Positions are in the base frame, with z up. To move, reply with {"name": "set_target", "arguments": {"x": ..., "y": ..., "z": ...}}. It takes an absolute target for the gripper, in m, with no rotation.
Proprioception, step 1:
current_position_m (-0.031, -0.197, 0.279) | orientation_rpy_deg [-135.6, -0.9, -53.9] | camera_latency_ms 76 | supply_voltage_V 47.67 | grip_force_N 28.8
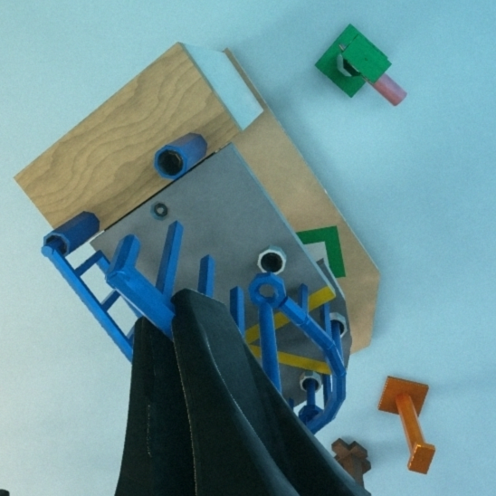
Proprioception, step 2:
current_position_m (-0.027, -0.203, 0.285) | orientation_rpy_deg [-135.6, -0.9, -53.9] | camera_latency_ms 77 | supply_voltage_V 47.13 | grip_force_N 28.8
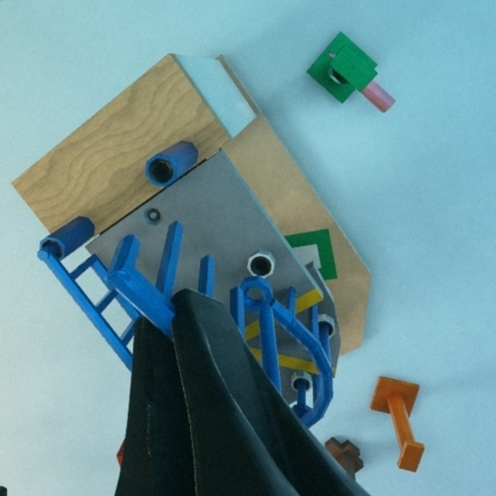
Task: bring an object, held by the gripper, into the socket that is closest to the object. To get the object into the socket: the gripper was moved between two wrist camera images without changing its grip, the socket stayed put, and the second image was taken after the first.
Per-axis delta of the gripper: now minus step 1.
(0.004, -0.006, 0.006)
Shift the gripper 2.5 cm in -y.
{"name": "set_target", "arguments": {"x": -0.027, "y": -0.228, "z": 0.285}}
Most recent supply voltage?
47.13 V
